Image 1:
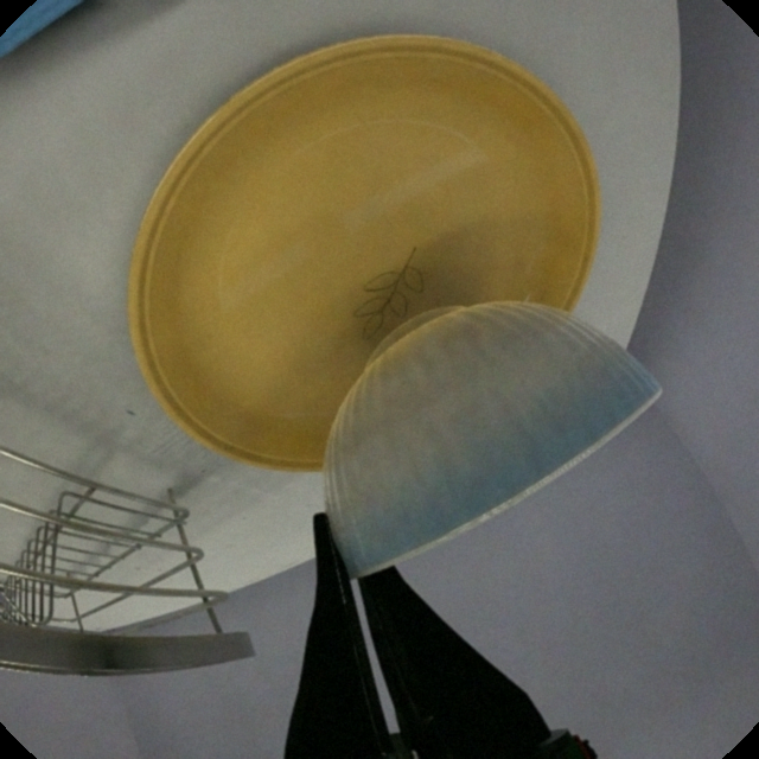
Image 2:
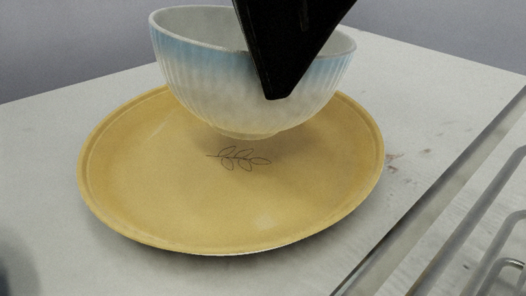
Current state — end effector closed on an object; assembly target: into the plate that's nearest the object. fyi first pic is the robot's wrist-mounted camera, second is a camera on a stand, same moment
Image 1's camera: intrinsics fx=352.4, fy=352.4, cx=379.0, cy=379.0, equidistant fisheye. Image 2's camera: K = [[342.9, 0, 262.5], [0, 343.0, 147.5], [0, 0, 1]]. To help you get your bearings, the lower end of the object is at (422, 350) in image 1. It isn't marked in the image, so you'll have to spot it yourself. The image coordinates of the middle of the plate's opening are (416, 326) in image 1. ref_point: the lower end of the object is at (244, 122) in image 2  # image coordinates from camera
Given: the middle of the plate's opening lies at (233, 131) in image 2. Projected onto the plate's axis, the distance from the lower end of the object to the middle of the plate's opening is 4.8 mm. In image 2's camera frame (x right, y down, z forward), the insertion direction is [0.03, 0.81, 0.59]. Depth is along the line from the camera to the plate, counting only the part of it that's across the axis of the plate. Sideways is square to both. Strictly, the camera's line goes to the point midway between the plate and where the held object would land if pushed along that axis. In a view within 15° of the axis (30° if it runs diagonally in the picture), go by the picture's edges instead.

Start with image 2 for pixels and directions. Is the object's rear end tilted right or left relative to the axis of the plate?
Right

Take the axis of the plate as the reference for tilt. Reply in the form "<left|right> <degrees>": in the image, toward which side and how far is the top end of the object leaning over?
right 9

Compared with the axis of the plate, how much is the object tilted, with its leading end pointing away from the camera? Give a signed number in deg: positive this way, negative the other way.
-5

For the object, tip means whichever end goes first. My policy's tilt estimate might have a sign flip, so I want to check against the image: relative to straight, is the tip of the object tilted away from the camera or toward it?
The tip is tilted toward the camera.

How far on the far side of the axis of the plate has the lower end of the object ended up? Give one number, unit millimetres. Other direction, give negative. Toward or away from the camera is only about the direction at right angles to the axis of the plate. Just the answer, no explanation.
2.4

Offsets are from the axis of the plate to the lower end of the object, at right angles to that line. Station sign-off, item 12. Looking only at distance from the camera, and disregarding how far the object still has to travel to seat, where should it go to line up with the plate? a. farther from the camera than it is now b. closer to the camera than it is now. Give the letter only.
b

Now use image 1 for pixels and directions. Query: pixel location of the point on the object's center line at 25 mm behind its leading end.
(455, 403)

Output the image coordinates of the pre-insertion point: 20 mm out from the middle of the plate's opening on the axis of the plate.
(442, 363)

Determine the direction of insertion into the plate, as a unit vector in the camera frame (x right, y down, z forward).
[-0.38, -0.71, 0.60]

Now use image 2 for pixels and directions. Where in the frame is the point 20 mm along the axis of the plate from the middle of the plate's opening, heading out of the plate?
(230, 105)

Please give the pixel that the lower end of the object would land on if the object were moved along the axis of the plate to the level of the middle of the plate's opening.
(244, 128)

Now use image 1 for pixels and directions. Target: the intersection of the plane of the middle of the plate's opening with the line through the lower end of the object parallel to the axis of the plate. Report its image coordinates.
(416, 342)

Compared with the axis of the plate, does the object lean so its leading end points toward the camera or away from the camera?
Toward
